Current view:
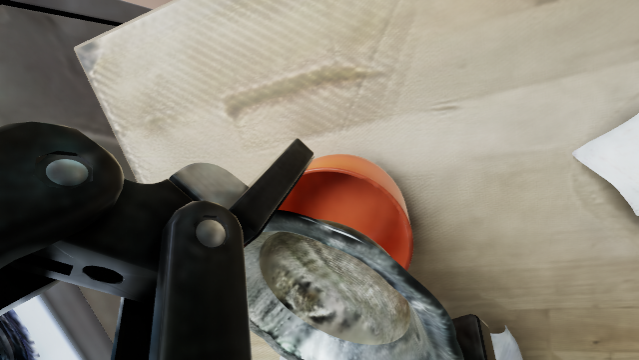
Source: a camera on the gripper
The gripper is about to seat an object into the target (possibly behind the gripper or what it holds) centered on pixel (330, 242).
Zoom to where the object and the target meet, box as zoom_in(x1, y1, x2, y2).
zoom_in(240, 70, 530, 360)
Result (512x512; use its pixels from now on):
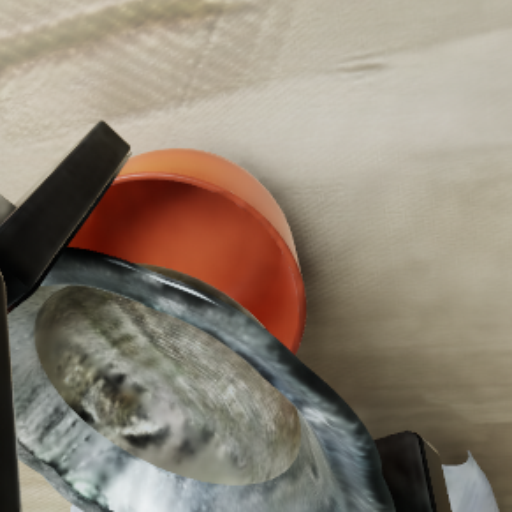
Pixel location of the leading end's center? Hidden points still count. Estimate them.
(179, 334)
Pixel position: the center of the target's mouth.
(160, 305)
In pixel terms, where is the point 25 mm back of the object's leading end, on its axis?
(136, 426)
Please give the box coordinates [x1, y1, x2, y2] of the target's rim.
[38, 180, 298, 409]
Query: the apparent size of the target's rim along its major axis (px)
266 px
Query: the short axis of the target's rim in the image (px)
221 px
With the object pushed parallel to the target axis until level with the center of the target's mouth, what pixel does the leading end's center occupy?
(188, 303)
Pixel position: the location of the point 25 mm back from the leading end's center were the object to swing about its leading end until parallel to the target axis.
(158, 413)
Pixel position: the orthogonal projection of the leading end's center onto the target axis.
(149, 335)
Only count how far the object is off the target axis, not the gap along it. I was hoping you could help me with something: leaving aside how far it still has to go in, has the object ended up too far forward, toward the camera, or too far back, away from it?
forward
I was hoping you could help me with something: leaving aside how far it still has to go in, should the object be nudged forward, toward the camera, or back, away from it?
back
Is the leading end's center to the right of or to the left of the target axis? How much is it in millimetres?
right, 6.8 mm
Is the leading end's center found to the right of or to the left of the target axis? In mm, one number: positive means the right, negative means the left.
+6.8
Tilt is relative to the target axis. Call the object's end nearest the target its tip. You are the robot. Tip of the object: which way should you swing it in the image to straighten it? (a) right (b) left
b
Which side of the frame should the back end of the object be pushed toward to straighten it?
Right
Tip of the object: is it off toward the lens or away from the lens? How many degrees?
Toward the lens, 15°
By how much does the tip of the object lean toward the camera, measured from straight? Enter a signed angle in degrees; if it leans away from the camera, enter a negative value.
15°
